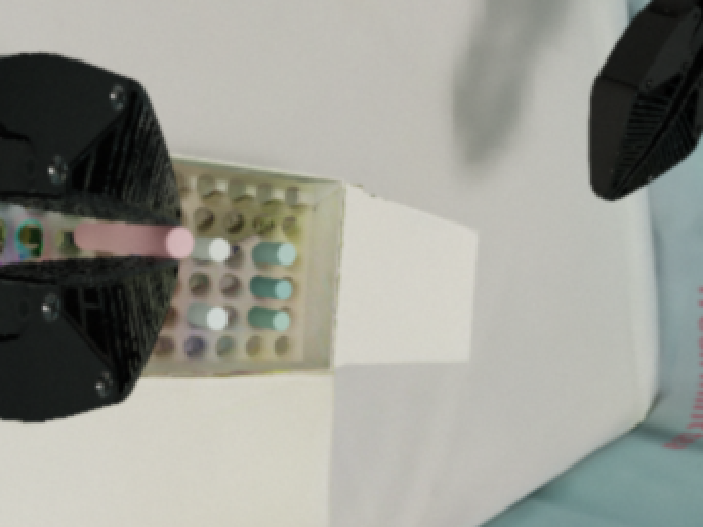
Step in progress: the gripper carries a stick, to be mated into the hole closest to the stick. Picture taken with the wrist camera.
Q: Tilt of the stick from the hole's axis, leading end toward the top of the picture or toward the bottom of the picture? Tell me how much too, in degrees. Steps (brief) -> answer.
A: Leading end at (85, 235)
50 mm back along its center line: (146, 240)
If it were straight, that would be at (141, 241)
The difference has a component of 1.3 px toward the top of the picture
At about 3.81 px/mm, that's 1.3 / 3.81 = 0.3 mm
Its tail end leans asin(0.3 / 50) = 0° that way
=> 0°
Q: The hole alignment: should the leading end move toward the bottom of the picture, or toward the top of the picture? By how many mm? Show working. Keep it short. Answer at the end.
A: Leading end at (85, 235), hole at (67, 239)
Gap along the axis ≈ 29.7 mm
Pushed straight in, it lands at (60, 233)
Its miss has a component of 5.1 px toward the top of the picture
Scale that way ≈ 2.87 px/mm
Offset = 5.1 / 2.87 = 1.8 mm
=> 1.8 mm down
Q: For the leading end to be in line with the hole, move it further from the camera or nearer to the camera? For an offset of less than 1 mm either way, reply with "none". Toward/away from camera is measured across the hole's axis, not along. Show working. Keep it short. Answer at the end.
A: Leading end at (85, 235), hole at (67, 239)
Gap along the axis ≈ 29.7 mm
Pushed straight in, it lands at (60, 233)
Its miss has a component of 6.7 px nearer to the camera
Scale that way ≈ 2.63 px/mm
Offset = 6.7 / 2.63 = 2.5 mm
=> further
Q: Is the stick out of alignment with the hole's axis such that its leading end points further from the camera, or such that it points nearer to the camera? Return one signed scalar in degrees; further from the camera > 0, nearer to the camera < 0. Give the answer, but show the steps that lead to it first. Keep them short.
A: If it were straight, the stick would be seen about 18° from end-on
It's seen about 20° from end-on
Its tail end leans 20 - 18 = 2° further from the camera, so its leading end points nearer to the camera
=> -2
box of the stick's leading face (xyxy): [73, 222, 97, 249]
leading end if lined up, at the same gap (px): (92, 242)
